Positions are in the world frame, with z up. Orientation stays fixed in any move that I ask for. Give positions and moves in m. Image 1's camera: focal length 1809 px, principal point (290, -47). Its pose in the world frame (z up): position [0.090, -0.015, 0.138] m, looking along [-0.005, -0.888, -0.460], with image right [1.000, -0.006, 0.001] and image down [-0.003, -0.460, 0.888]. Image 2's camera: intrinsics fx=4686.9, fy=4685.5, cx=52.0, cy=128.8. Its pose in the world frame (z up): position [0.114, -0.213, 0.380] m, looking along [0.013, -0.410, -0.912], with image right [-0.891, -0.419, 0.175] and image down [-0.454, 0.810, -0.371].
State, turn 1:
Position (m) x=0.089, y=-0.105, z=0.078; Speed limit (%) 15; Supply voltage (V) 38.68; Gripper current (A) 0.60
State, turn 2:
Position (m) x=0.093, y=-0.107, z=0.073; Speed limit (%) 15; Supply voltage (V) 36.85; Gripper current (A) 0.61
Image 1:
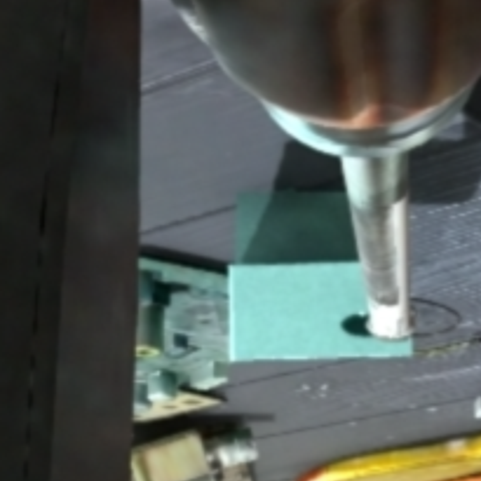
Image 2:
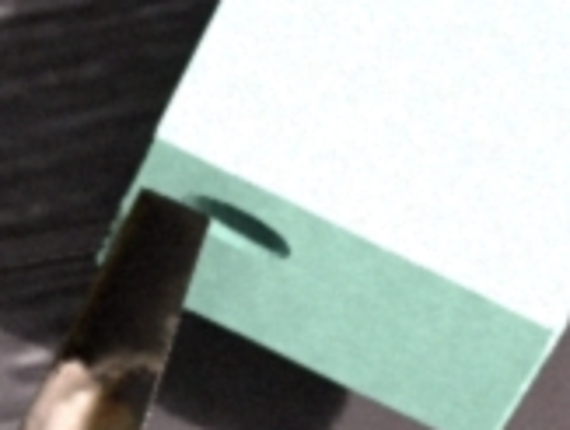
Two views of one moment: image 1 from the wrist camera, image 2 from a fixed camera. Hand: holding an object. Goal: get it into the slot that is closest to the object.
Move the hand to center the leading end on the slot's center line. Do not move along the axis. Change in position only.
x=-0.005, y=0.001, z=-0.003
